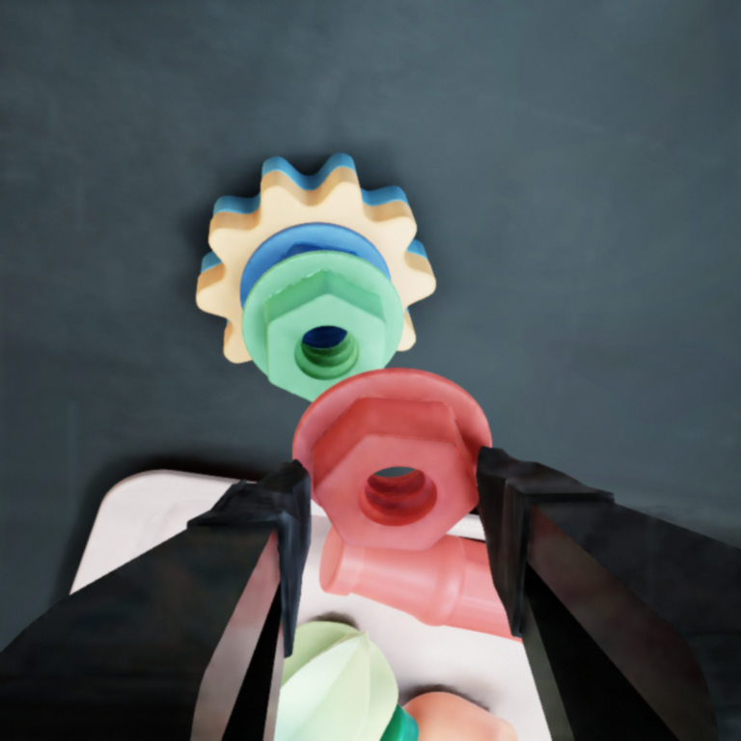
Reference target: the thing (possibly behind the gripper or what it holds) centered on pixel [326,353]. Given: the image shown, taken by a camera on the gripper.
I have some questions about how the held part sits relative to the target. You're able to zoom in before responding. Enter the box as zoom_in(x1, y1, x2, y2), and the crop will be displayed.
zoom_in(160, 210, 560, 610)
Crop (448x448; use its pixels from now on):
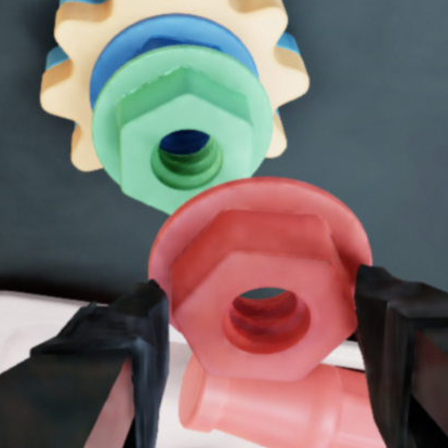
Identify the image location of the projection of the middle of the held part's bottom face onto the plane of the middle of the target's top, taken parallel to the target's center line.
[238, 160]
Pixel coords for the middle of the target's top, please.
[186, 160]
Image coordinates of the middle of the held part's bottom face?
[259, 266]
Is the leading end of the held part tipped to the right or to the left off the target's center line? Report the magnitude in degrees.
right, 3 degrees
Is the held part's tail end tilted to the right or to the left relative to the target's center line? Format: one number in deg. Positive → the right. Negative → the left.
-3
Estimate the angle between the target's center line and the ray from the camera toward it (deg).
33 degrees
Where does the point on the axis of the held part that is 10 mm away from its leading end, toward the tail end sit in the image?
[264, 309]
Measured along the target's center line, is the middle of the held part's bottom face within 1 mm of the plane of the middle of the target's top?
no
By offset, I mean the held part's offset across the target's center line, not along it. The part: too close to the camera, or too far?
Too far
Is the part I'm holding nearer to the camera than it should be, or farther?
It's farther than it should be.
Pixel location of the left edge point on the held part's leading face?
[149, 280]
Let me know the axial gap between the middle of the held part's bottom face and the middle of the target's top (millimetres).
30.9 mm
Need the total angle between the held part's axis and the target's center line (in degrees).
3 degrees
